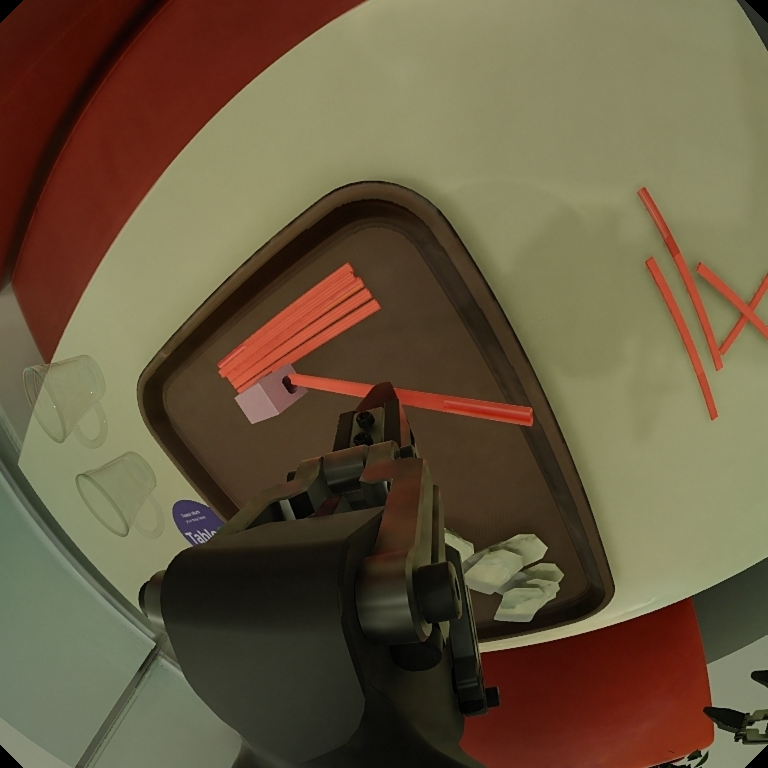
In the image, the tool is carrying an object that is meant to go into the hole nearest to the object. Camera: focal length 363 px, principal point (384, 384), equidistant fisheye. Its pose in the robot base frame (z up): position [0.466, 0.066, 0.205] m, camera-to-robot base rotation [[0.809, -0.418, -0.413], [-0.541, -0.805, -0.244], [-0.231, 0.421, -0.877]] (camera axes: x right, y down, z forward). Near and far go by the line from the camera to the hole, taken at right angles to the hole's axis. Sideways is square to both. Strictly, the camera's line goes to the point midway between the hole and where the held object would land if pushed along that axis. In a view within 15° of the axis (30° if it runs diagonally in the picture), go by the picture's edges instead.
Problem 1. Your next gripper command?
Swing the object's back end 19° up in the image, pivoting on its leading end. Move the object 0.002 m down in the image. Then slide it straight in.

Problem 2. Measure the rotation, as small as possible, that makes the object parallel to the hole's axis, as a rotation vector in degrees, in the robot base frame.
[-8, 5, 17]

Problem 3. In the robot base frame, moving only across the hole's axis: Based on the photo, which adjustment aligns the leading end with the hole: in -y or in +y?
-y

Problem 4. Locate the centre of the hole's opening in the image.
(289, 384)

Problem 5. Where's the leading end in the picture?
(291, 378)

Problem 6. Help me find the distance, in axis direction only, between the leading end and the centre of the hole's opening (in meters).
0.006 m

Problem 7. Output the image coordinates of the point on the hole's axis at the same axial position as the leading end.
(294, 382)

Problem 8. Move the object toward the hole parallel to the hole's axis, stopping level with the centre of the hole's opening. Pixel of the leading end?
(287, 381)
